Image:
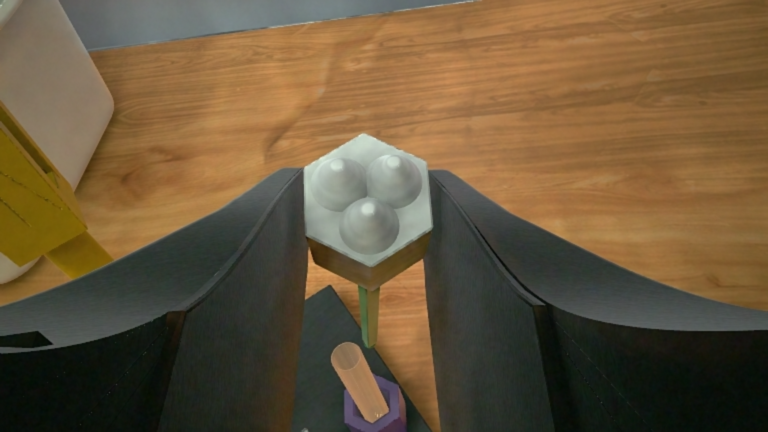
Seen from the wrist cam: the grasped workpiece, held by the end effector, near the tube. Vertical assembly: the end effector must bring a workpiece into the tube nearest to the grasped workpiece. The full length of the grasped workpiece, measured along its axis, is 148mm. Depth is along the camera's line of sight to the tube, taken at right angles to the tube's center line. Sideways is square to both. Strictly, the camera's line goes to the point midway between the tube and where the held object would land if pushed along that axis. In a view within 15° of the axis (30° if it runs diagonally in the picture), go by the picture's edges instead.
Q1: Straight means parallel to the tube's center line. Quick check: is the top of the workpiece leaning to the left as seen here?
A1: No.
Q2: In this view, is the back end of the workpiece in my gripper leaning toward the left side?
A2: No
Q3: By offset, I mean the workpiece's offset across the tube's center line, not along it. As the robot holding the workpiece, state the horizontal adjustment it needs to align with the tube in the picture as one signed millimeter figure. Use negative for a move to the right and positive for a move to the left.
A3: +10.2 mm
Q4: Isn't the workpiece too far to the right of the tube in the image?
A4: Yes
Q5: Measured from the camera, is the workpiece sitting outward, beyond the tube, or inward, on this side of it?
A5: Inward
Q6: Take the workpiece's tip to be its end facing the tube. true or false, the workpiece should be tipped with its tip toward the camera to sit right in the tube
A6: true
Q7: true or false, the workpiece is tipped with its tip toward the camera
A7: false
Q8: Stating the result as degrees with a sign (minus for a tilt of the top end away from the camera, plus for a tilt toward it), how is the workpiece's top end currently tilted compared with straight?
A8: +19°
